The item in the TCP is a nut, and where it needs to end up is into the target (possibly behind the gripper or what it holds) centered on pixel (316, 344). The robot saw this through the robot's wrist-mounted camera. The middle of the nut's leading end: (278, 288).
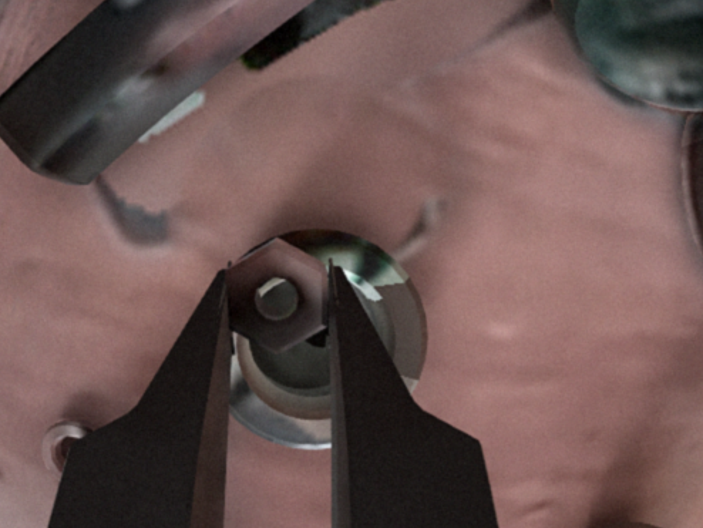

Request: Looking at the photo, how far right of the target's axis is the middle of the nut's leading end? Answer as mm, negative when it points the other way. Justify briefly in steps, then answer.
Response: Leading end at (278, 288), target at (316, 344)
Gap along the axis ≈ 2.6 mm
Pushed straight in, it lands at (278, 287)
Its miss has a component of 38.5 px left
Scale that way ≈ 6.23 px/mm
Offset = 38.5 / 6.23 = 6.2 mm
=> -6.2

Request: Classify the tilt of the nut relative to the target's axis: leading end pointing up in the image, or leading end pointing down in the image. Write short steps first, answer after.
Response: Leading end at (278, 288)
10 mm back along its center line: (276, 300)
If it were straight, that would be at (275, 291)
The difference has a component of 8.7 px down in the image
At about 7.39 px/mm, that's 8.7 / 7.39 = 1.2 mm
Its tail end leans asin(1.2 / 10) = 7° that way, so its leading end points up in the image
=> up

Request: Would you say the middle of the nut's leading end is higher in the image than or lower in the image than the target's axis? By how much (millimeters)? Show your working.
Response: Leading end at (278, 288), target at (316, 344)
Gap along the axis ≈ 2.6 mm
Pushed straight in, it lands at (278, 287)
Its miss has a component of 57.7 px up in the image
Scale that way ≈ 6.13 px/mm
Offset = 57.7 / 6.13 = 9.4 mm
=> higher, 9.4 mm
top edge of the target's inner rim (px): (317, 266)
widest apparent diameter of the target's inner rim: 156 px
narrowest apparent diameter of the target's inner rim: 150 px
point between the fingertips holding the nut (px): (277, 264)
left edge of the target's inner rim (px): (238, 344)
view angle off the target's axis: 10 degrees
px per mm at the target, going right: 6.2
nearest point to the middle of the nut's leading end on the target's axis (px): (317, 347)
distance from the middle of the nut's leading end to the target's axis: 11.3 mm
